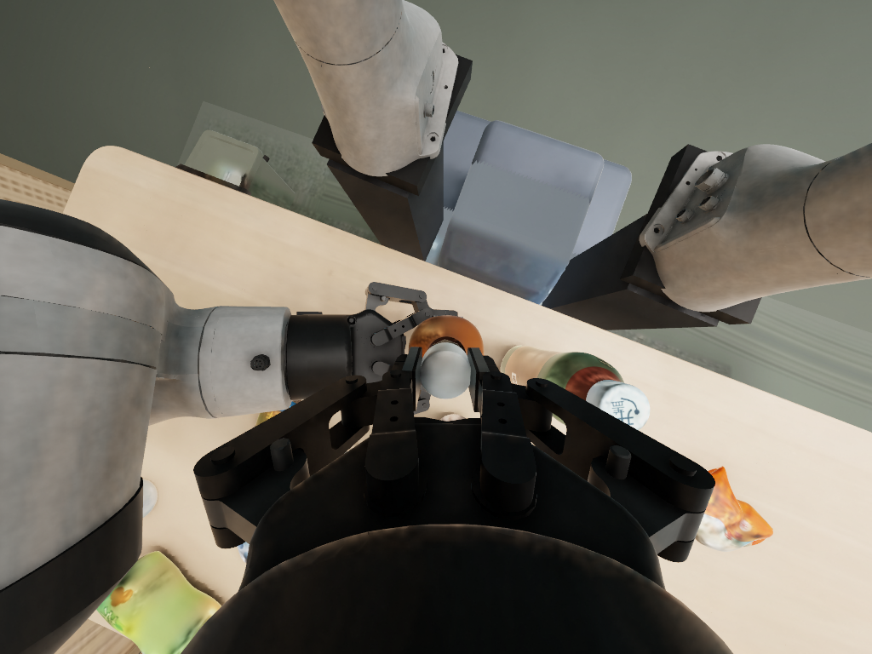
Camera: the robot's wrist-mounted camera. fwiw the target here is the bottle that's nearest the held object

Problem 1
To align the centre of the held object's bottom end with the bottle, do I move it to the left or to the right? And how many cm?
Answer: 0.0 cm

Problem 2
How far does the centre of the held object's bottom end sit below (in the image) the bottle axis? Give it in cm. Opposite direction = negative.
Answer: 0.3

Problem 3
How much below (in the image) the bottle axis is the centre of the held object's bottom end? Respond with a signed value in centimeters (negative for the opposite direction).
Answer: 0.3

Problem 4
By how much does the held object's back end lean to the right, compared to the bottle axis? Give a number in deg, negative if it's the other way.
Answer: 1

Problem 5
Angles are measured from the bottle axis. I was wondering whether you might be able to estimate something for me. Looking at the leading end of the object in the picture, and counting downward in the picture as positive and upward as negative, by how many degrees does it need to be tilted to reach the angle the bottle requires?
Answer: +16°

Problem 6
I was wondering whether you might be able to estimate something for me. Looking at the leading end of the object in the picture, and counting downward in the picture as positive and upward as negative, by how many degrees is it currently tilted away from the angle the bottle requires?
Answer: -16°

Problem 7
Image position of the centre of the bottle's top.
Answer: (445, 358)

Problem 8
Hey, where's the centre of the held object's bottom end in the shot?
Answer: (445, 364)

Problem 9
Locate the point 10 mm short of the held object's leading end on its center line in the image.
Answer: (445, 371)

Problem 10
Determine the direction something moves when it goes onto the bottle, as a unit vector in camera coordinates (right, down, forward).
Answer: [0.03, 0.03, 1.00]

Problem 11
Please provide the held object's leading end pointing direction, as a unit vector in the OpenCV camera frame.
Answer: [0.02, -0.24, 0.97]

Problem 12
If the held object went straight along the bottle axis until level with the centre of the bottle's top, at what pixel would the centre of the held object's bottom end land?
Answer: (445, 363)

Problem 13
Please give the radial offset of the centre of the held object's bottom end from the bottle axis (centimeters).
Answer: 0.3
